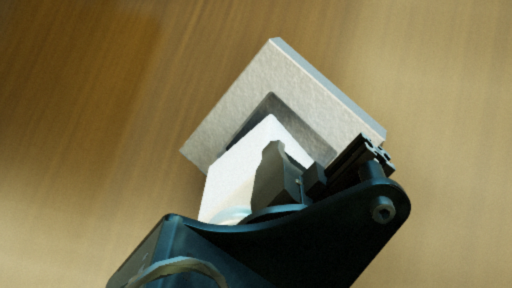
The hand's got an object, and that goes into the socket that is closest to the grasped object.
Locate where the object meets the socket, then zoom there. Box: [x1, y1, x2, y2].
[160, 30, 390, 260]
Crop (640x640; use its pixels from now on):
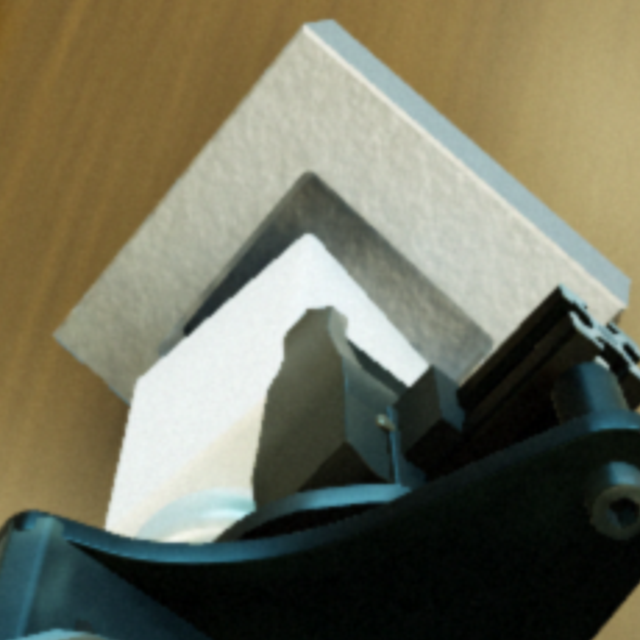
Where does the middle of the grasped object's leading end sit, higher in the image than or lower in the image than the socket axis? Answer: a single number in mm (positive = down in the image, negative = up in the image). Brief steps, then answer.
Leading end at [299, 395], socket at [321, 347]
Gap along the axis ≈ 4.6 mm
Pushed straight in, it lands at [306, 387]
Its miss has a component of 40.8 px down in the image
Scale that way ≈ 6.6 px/mm
Offset = 40.8 / 6.6 = 6.2 mm
Final answer: 6.2
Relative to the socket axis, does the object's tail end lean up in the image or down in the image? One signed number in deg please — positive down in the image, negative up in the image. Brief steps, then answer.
Leading end at [299, 395]
10 mm back along its center line: [295, 420]
If it were straight, that would be at [283, 413]
The difference has a component of 6.4 px down in the image
At about 6.93 px/mm, that's 6.4 / 6.93 = 0.9 mm
Its tail end leans asin(0.9 / 10) = 5° that way, so its leading end points up in the image
Final answer: 5
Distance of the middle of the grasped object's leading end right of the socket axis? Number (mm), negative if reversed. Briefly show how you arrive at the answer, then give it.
Leading end at [299, 395], socket at [321, 347]
Gap along the axis ≈ 4.6 mm
Pushed straight in, it lands at [306, 387]
Its miss has a component of 14.9 px left
Scale that way ≈ 6.67 px/mm
Offset = 14.9 / 6.67 = 2.2 mm
Final answer: -2.2
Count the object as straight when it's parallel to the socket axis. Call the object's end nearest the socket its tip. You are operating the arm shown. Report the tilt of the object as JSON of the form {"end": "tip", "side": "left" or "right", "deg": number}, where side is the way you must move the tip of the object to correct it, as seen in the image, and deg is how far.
{"end": "tip", "side": "right", "deg": 9}
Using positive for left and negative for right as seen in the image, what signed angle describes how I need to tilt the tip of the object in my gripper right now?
-9°
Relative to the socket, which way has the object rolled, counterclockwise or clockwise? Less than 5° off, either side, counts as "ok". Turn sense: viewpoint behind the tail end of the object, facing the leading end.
Clockwise
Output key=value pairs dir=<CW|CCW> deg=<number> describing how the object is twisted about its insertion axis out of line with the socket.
dir=CW deg=8
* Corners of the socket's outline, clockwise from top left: [307, 167], [502, 339], [334, 519], [149, 355]
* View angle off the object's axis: 21°
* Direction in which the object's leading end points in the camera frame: [0.08, -0.30, 0.95]
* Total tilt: 11°
